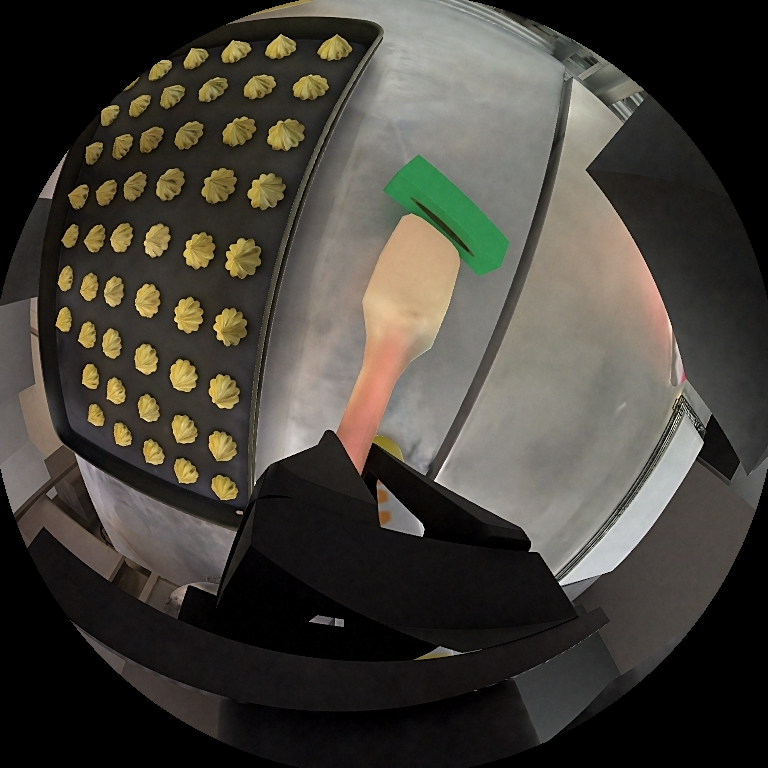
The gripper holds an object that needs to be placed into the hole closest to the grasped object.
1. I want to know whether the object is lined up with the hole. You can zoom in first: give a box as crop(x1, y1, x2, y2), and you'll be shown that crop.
crop(180, 120, 620, 560)
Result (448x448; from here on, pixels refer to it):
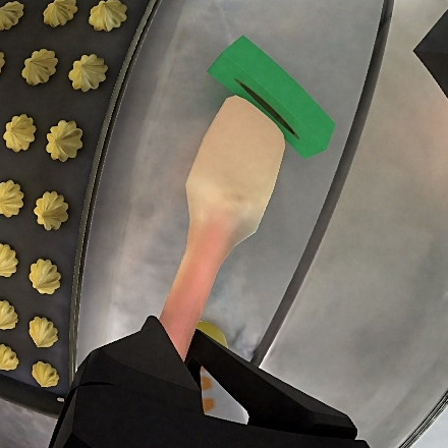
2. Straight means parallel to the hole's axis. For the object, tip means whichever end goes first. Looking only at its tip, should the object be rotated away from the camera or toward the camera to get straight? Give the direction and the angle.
Toward the camera, 7°
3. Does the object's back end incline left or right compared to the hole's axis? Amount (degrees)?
right, 7°
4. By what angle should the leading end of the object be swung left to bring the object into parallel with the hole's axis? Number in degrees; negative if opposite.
-7
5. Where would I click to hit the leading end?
[261, 112]
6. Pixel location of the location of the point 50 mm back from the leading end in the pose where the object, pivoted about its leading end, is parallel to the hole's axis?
[228, 161]
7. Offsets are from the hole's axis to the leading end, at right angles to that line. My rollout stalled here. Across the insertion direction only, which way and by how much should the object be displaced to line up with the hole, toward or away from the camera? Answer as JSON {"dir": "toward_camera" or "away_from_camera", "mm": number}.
{"dir": "toward_camera", "mm": 3.0}
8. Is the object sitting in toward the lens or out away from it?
out
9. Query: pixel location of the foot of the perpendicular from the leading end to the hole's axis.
[266, 111]
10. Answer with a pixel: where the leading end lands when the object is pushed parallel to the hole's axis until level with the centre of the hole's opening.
[263, 109]
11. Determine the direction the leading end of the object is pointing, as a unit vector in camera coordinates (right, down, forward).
[0.33, -0.88, 0.34]
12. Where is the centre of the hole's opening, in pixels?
[268, 108]
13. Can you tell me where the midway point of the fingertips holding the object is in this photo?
[168, 334]
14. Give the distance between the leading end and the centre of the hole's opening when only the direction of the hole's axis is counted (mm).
3.9 mm
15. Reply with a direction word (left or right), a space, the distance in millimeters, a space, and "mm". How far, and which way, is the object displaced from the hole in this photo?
left 2.6 mm
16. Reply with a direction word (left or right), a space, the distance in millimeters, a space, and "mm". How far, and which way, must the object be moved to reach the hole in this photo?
right 2.6 mm
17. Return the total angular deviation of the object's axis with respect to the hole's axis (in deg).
10°
